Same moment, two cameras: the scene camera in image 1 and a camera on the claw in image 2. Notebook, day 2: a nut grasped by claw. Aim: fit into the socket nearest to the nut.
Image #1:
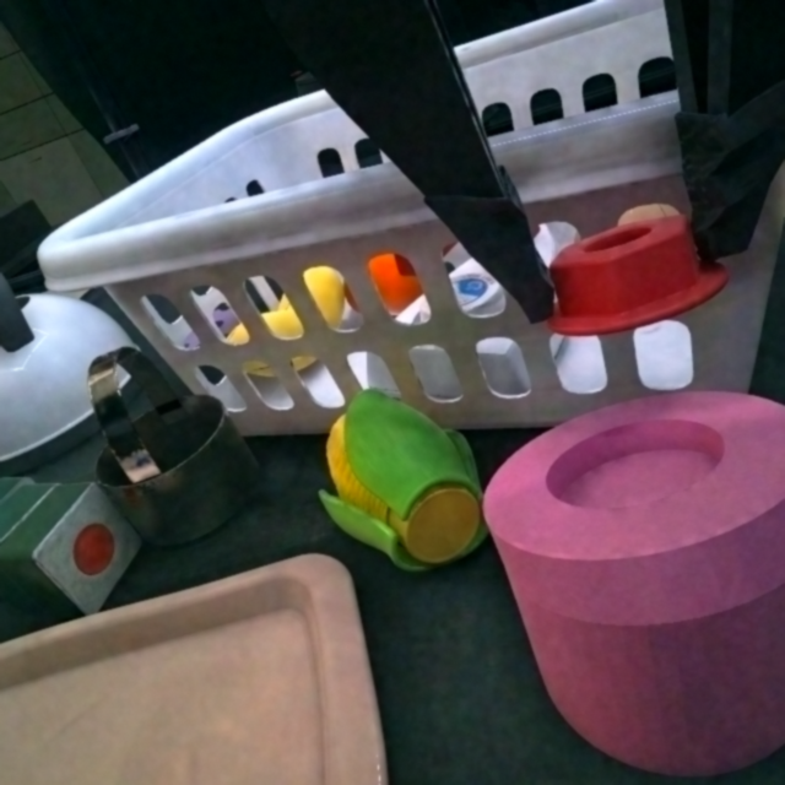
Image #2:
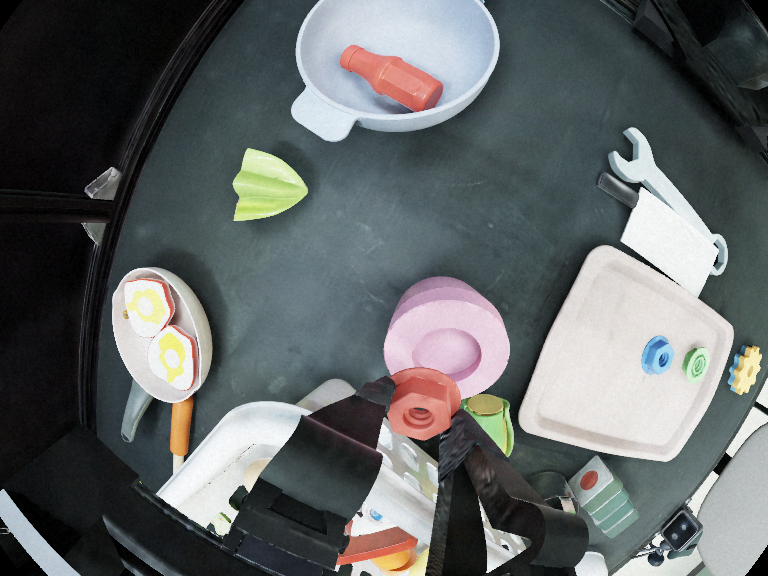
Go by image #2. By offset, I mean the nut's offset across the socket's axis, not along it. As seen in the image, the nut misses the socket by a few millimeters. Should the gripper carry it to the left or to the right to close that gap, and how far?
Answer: To the right, 11.2 mm

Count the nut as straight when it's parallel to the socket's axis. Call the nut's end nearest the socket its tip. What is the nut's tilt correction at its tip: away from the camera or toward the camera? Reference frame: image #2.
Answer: The tip needs 4° toward the camera.

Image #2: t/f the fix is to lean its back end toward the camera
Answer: false
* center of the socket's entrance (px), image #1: [629, 460]
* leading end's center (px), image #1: [632, 301]
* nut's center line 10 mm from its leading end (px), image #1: [620, 253]
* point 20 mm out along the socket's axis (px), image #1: [601, 373]
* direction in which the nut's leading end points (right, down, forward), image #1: [0.36, 0.88, 0.31]
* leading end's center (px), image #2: [420, 398]
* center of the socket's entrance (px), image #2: [446, 357]
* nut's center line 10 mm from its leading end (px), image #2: [418, 414]
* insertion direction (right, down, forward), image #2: [0.16, -0.43, 0.89]
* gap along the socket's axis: 30.5 mm
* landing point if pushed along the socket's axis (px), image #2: [424, 355]
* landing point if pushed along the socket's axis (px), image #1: [673, 436]

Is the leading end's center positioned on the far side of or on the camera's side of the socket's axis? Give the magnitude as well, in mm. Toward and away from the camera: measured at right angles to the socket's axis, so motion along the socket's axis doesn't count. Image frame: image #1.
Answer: far side, 6.0 mm

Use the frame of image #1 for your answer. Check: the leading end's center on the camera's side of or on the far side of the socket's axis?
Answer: far side
